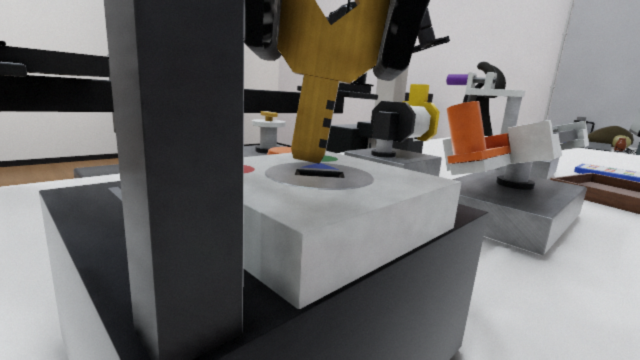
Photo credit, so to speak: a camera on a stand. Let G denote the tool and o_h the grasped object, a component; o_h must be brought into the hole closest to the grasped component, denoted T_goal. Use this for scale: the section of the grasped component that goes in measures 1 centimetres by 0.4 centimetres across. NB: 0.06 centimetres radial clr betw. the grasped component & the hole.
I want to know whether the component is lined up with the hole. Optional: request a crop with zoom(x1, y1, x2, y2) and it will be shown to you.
zoom(220, 30, 420, 230)
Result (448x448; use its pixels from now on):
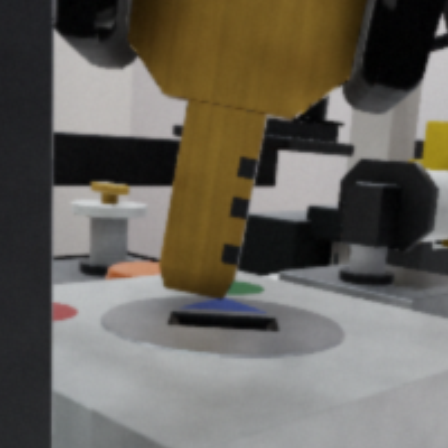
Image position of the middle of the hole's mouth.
[223, 321]
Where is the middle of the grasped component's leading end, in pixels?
[194, 293]
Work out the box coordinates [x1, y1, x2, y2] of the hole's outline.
[173, 312, 273, 330]
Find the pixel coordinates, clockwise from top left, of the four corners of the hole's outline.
[176, 312], [270, 318], [273, 330], [173, 324]
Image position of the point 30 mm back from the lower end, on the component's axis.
[237, 58]
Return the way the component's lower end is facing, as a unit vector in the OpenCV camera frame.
[-0.19, 0.96, 0.23]
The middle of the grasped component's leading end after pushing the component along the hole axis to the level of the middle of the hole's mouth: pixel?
[193, 305]
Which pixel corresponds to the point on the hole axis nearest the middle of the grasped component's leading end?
[224, 308]
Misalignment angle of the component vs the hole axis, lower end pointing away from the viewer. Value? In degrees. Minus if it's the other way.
-1
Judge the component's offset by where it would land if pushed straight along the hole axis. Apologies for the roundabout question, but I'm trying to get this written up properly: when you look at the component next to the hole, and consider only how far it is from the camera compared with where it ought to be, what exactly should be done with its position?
Move it closer to the camera
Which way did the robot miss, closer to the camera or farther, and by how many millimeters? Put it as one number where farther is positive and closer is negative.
+8 mm
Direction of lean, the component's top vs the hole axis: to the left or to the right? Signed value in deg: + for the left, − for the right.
-7
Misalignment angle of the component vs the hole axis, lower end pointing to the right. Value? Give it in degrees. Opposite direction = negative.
-7
